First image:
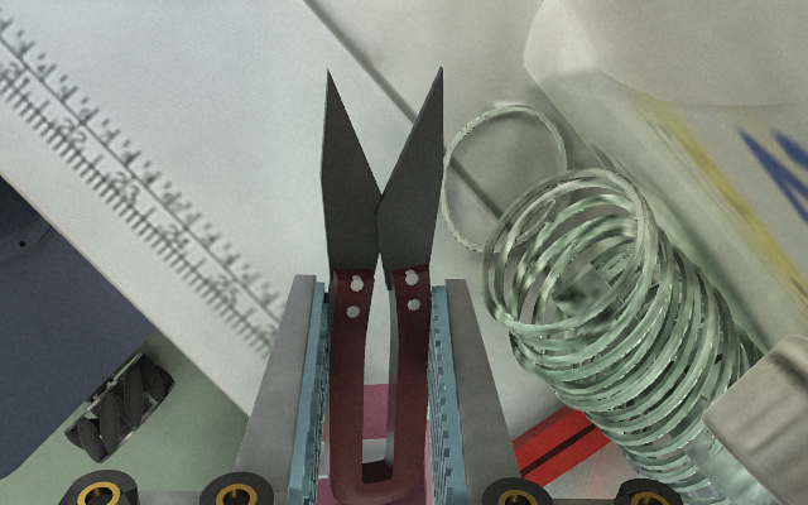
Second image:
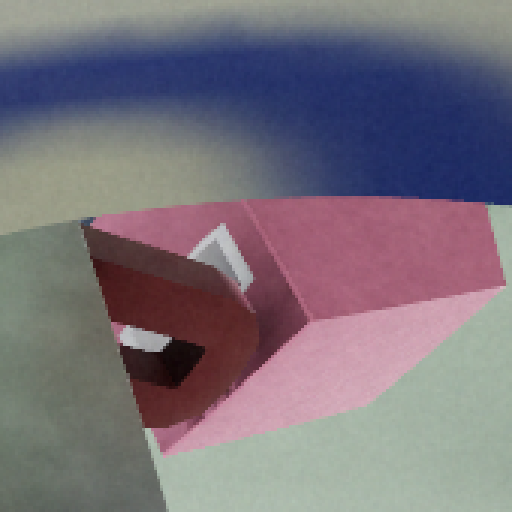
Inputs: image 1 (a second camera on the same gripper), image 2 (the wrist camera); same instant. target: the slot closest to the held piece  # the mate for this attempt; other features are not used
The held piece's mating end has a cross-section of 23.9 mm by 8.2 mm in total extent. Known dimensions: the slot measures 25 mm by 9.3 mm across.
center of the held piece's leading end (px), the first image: [372, 494]
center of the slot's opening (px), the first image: [350, 458]
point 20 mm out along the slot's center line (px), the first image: [341, 419]
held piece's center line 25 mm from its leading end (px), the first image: [375, 420]
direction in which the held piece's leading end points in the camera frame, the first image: [-0.04, 0.87, 0.49]
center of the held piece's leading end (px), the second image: [226, 362]
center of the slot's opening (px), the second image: [182, 309]
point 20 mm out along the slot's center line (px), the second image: [78, 322]
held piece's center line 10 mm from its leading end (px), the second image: [172, 348]
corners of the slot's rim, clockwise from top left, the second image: [214, 235], [243, 287], [152, 378], [128, 329]
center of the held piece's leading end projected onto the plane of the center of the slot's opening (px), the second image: [245, 358]
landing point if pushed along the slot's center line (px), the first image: [374, 502]

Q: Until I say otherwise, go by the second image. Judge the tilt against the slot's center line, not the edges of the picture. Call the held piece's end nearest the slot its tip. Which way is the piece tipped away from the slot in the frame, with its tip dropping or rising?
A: dropping

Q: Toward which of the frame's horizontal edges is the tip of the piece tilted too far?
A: Toward the bottom edge

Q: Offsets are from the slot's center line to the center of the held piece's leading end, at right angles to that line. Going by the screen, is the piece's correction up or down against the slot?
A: The correction is up on the screen.

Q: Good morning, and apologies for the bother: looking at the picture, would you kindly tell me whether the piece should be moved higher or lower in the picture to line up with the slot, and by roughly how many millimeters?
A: Higher, by 8.6 mm

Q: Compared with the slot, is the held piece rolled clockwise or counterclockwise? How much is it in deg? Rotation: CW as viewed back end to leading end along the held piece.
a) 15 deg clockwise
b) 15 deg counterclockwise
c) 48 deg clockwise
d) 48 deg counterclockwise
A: b

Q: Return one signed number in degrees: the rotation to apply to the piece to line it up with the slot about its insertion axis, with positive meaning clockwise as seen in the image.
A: 15

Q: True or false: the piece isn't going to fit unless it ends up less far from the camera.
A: False

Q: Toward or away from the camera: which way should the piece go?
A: Away from the camera

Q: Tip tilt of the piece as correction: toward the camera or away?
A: As correction, the tip should be tilted 2° away from the camera.

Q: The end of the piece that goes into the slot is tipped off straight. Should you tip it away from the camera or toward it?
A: away

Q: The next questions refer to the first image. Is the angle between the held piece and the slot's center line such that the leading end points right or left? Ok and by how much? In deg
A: left, 10 deg

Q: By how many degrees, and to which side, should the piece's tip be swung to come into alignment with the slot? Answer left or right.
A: 10 degrees, right
